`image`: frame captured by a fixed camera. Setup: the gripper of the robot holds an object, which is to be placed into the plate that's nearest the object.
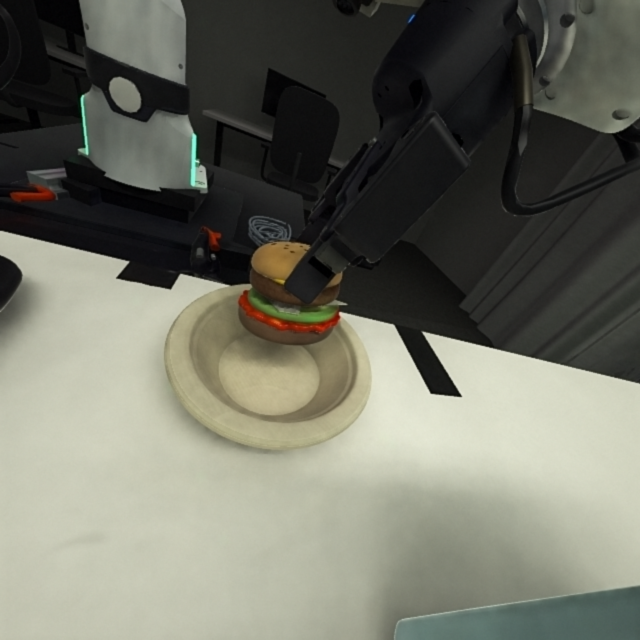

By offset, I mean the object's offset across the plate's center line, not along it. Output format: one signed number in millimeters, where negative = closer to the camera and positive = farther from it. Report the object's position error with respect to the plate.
14

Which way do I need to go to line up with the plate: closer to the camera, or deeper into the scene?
Closer to the camera.

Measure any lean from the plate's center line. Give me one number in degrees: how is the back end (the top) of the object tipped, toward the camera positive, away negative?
-12°

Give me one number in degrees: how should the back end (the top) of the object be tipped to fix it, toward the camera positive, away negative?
+12°

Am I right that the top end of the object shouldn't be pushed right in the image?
No

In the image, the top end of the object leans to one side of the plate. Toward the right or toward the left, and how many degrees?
Toward the left, 9°
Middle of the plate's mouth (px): [281, 343]
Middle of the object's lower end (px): [286, 323]
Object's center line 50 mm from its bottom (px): [296, 263]
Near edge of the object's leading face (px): [277, 345]
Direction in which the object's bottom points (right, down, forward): [-0.19, 0.89, 0.41]
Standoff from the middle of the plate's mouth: 10 mm
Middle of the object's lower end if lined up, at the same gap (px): [284, 334]
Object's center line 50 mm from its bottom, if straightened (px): [304, 270]
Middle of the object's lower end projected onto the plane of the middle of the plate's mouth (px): [283, 332]
